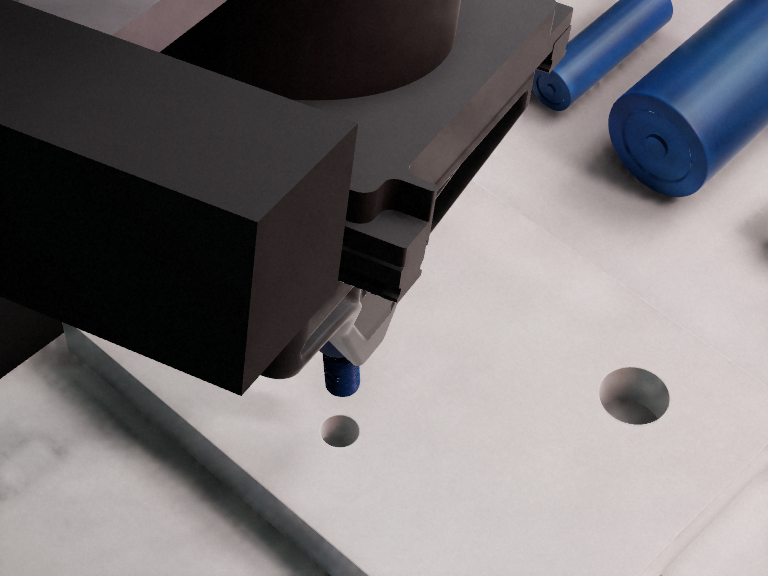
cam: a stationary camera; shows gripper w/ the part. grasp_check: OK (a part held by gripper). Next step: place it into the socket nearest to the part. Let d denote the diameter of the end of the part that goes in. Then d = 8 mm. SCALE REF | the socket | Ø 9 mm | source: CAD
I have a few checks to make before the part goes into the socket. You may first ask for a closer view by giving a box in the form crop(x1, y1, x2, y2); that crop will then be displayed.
crop(240, 330, 400, 490)
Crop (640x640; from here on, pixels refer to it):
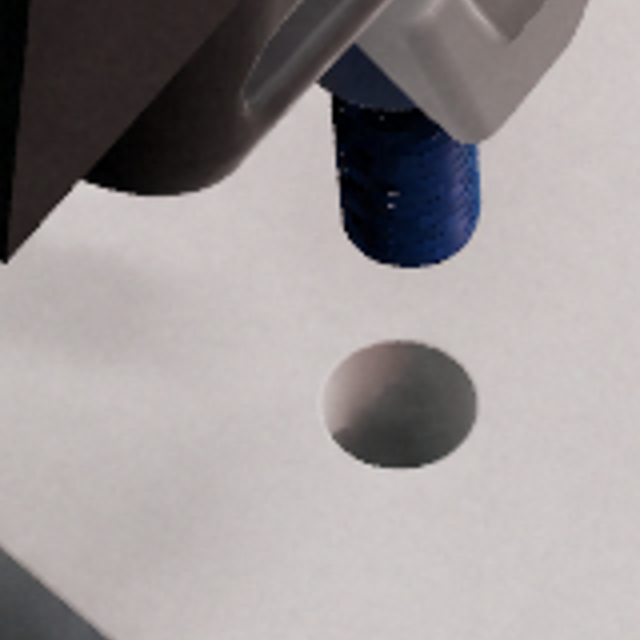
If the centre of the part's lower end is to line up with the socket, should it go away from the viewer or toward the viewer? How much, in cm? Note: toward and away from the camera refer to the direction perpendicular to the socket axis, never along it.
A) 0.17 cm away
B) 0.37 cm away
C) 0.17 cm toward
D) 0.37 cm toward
C
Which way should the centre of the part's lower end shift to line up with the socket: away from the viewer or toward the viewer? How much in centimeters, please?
0.17 cm toward
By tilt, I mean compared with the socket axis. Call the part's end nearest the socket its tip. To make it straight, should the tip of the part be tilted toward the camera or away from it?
The tip should be tilted 3.5° toward the camera.
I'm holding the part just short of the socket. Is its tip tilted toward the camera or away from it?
Away from the camera.
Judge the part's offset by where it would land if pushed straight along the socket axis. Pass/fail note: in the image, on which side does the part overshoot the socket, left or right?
Right
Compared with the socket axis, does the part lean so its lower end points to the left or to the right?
Right
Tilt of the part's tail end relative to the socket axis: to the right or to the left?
Left
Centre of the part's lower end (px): [411, 215]
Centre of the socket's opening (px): [398, 403]
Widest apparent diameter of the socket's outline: 153 px
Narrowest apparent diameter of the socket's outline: 126 px
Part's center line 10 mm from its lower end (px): [404, 119]
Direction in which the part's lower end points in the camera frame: [0.02, 0.58, 0.81]
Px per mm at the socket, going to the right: 17.0
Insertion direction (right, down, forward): [-0.02, 0.63, 0.77]
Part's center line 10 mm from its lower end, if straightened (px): [412, 110]
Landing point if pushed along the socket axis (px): [410, 380]
